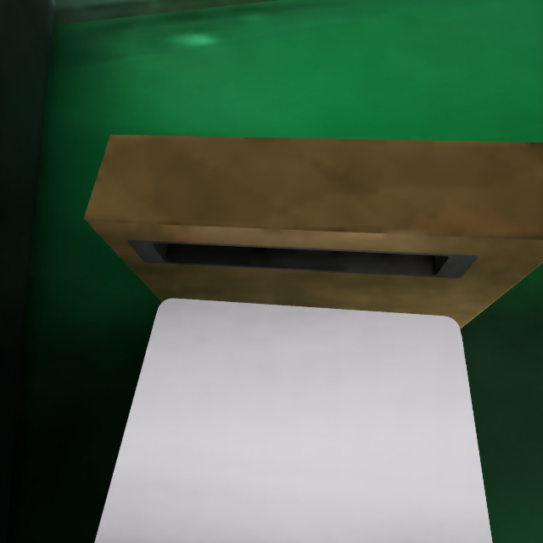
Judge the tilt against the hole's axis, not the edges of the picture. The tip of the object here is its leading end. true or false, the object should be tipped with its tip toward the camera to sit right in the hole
true
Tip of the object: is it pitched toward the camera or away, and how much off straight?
Away, 7°
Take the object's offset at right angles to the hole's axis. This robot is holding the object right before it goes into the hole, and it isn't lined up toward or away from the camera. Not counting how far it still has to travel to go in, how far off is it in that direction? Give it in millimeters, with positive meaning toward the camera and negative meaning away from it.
-2.6 mm
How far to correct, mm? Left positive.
2.9 mm
